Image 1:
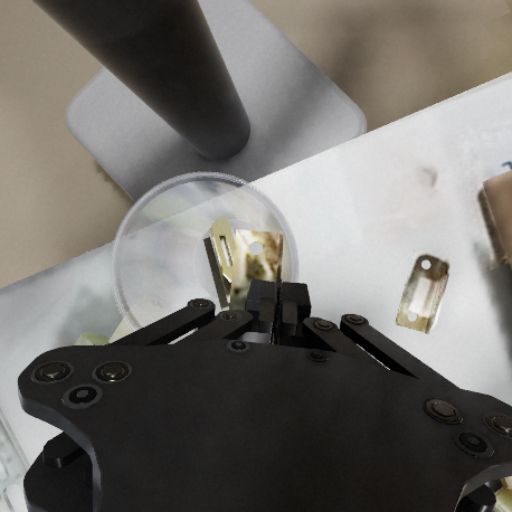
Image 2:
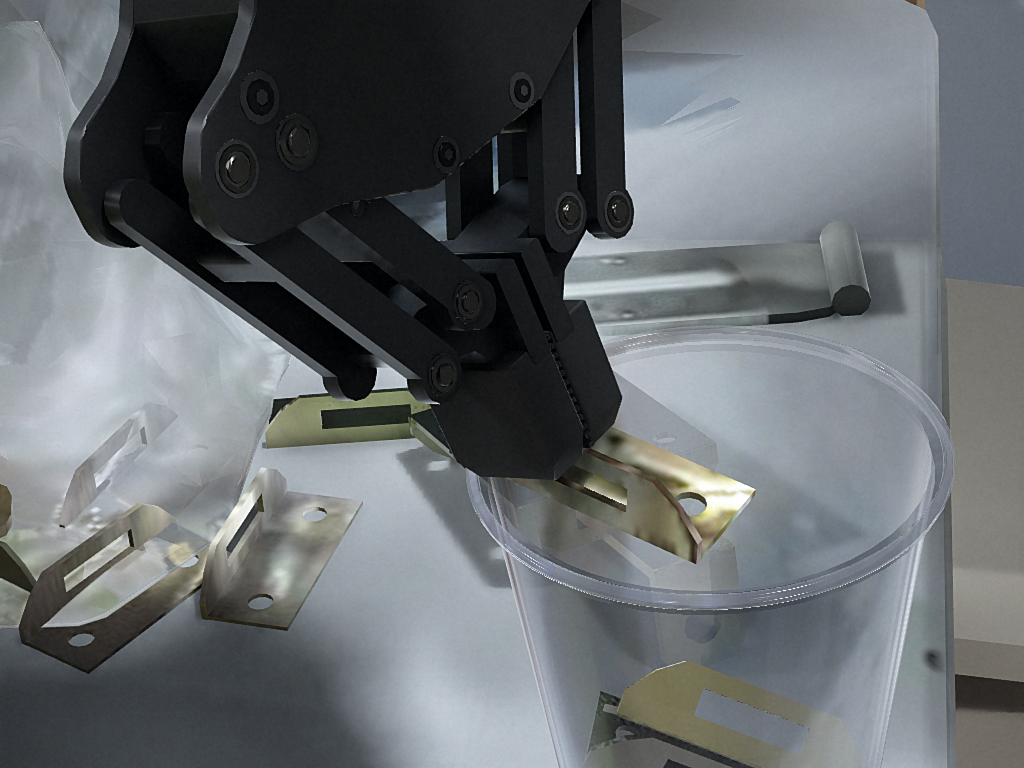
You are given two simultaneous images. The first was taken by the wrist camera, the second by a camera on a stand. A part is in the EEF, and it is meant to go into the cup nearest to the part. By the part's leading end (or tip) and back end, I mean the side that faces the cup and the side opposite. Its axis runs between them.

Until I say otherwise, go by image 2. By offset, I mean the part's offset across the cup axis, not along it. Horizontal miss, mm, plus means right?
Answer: -15.5 mm
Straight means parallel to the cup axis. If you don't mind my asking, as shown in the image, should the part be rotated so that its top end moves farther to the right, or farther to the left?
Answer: Its top end should move 5° farther to the left.
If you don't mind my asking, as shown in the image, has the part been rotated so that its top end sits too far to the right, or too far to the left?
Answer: Its top end sits 5° too far to the right.
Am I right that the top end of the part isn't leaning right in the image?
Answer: No
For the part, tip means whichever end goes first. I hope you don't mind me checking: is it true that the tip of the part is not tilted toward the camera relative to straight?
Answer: Yes
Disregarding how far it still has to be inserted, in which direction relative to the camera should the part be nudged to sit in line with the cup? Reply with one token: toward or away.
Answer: away
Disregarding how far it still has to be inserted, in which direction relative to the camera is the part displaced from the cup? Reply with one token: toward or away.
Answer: toward
